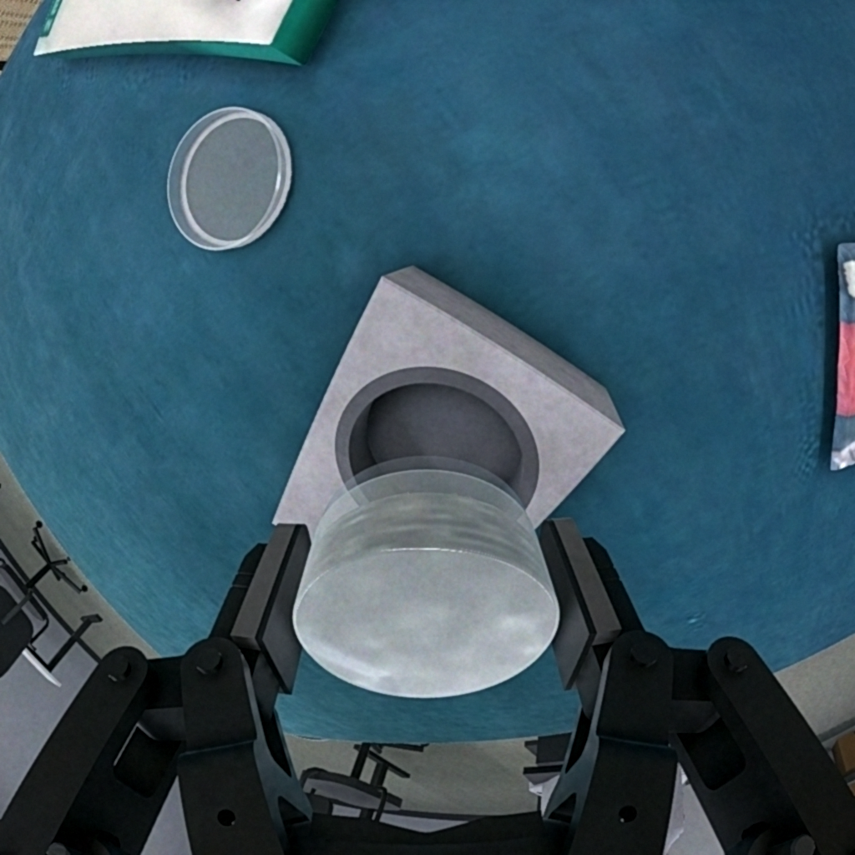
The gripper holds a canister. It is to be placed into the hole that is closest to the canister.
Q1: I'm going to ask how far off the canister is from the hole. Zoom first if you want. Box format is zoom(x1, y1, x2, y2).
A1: zoom(220, 330, 640, 750)
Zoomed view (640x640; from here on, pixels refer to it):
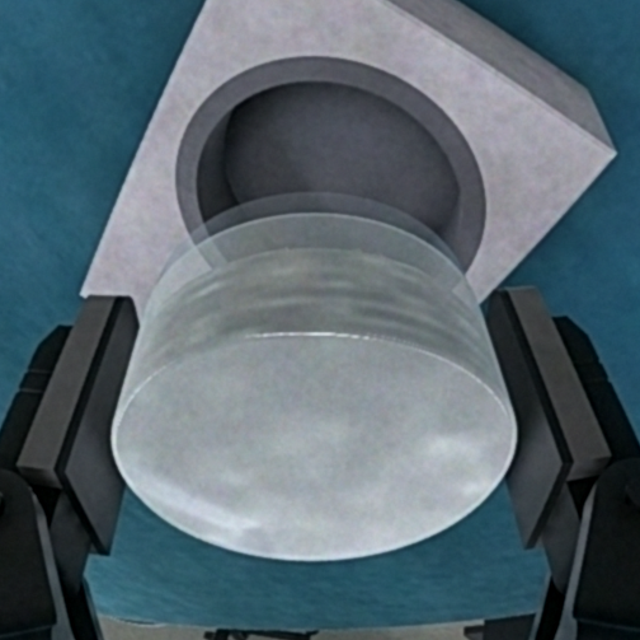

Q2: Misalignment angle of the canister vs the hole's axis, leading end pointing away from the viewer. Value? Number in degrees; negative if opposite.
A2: 3.5

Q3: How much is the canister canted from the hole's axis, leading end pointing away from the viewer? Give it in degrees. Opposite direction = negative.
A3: 3.5

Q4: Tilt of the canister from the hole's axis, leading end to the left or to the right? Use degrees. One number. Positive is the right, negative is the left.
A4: -12.5

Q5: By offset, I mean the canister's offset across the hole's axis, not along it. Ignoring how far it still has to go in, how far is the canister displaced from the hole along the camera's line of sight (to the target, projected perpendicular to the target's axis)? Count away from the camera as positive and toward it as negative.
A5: +3.1 mm

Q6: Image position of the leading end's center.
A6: (312, 329)

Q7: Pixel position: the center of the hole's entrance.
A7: (324, 209)

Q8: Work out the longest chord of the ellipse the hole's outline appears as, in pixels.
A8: 271 px

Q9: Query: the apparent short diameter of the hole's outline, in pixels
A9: 226 px

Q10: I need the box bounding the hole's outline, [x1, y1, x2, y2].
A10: [196, 80, 461, 313]

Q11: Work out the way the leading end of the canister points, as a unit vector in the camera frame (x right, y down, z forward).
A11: [-0.01, -0.45, 0.89]

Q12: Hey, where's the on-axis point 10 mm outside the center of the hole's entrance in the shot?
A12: (313, 236)

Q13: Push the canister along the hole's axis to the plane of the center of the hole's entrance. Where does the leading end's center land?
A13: (344, 229)
